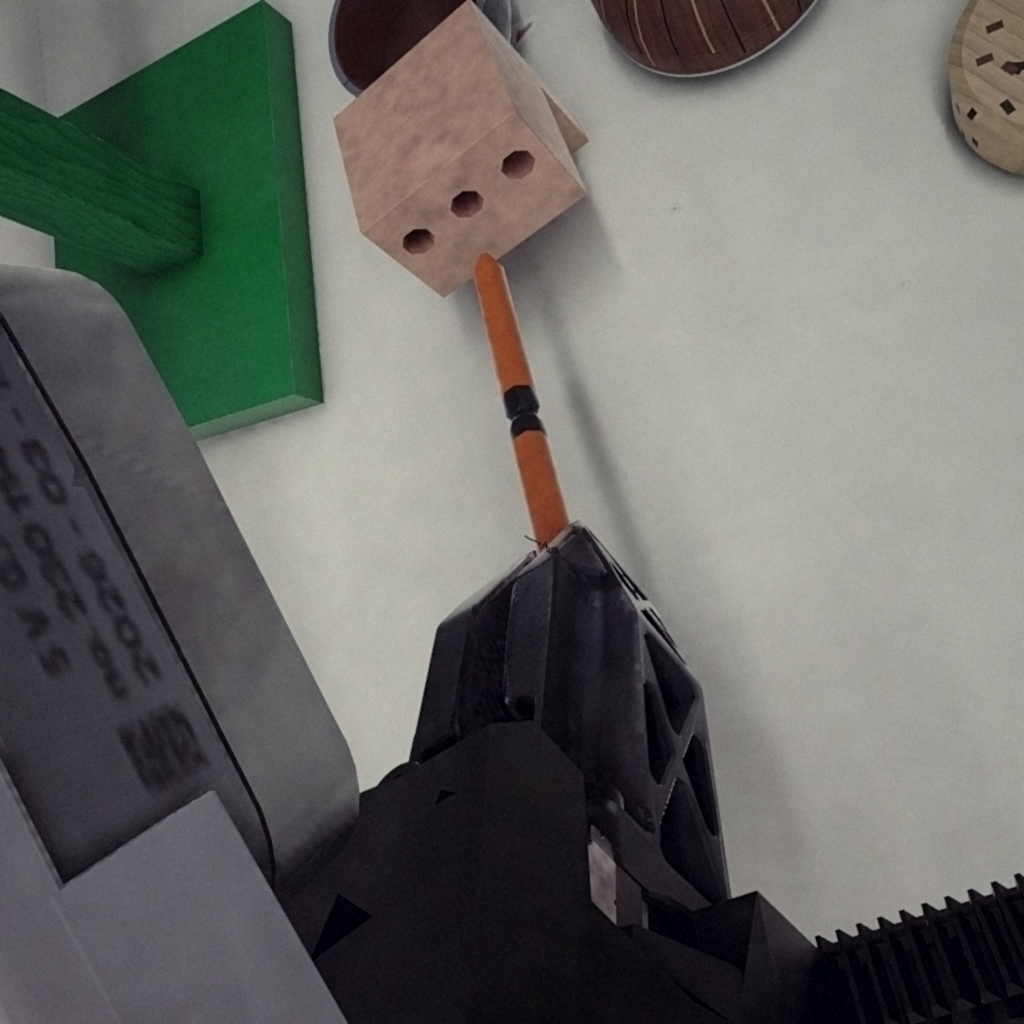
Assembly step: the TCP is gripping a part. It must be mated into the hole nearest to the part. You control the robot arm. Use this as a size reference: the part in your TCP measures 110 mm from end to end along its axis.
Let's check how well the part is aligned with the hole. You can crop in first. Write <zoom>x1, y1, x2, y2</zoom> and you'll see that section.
<zoom>380, 140, 620, 380</zoom>
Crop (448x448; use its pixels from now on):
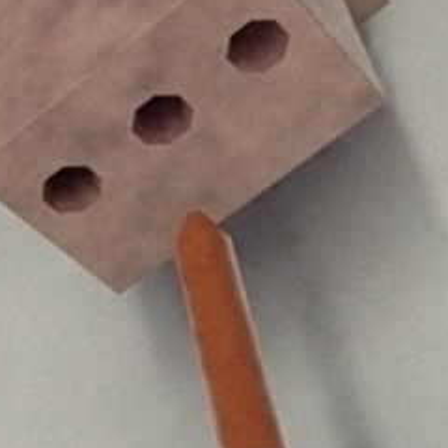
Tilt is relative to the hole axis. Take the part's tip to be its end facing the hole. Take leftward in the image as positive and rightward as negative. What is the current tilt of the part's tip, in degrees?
-3°
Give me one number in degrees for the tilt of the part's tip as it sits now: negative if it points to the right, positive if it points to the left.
-3°
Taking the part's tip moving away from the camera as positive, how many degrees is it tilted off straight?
10°
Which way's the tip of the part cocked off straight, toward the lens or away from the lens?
Away
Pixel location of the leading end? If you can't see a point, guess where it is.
[195, 218]
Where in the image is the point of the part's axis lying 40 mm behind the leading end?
[247, 428]
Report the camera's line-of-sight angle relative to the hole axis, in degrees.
42 degrees
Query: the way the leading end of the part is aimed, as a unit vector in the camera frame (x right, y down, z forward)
[-0.16, -0.75, 0.64]
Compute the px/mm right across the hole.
7.7
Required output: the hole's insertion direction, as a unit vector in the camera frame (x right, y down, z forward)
[-0.25, -0.83, 0.50]
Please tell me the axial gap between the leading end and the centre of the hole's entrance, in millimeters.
19 mm
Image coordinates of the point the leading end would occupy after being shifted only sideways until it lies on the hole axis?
[196, 220]
